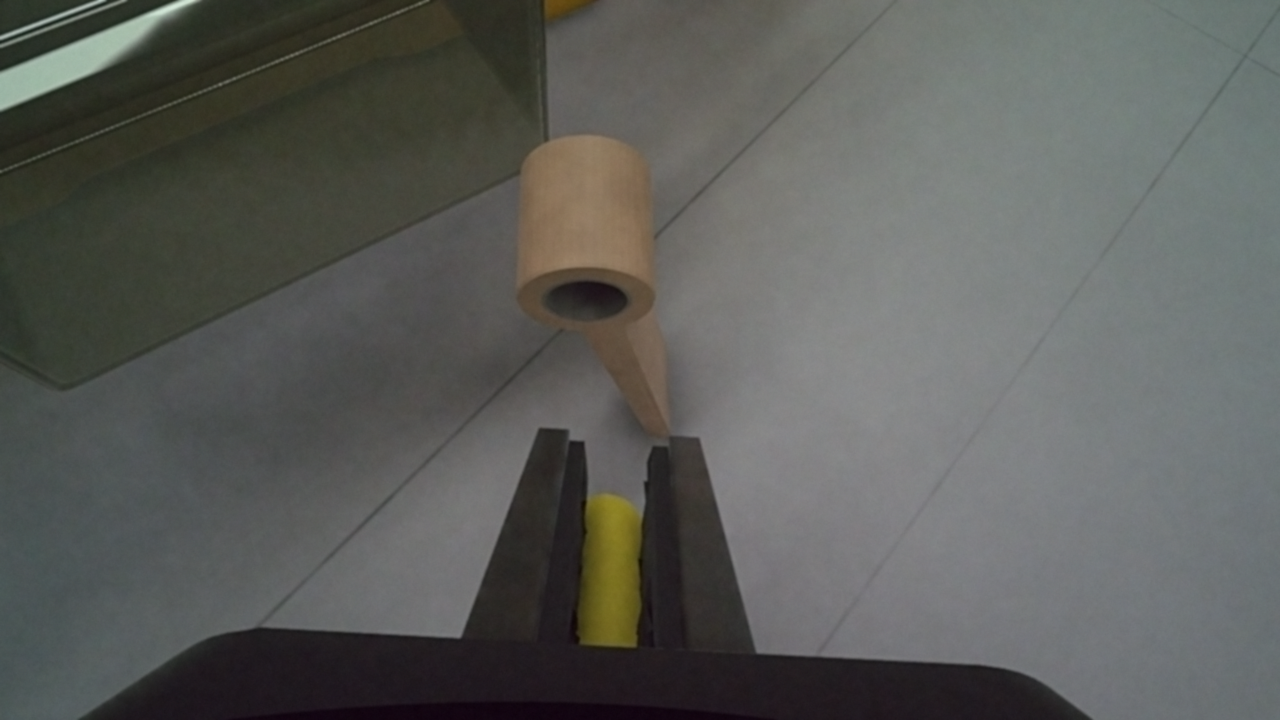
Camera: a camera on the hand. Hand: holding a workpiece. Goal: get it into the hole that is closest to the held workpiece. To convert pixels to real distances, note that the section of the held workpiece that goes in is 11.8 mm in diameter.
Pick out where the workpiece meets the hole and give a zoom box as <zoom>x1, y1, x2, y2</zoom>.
<zoom>370, 210, 880, 720</zoom>
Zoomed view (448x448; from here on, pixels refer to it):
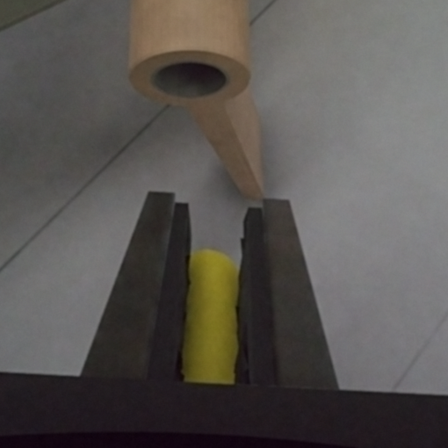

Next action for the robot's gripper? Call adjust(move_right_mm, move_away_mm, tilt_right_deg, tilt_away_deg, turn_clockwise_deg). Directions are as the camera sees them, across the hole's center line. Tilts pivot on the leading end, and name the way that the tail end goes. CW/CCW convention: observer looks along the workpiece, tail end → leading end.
adjust(-2.5, -1.6, 0, 8, 0)
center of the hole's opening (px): [190, 80]
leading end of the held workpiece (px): [206, 252]
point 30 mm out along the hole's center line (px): [190, 249]
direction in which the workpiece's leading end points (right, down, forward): [-0.04, -0.85, 0.53]
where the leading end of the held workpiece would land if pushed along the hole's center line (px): [204, 84]
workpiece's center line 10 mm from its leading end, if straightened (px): [207, 316]
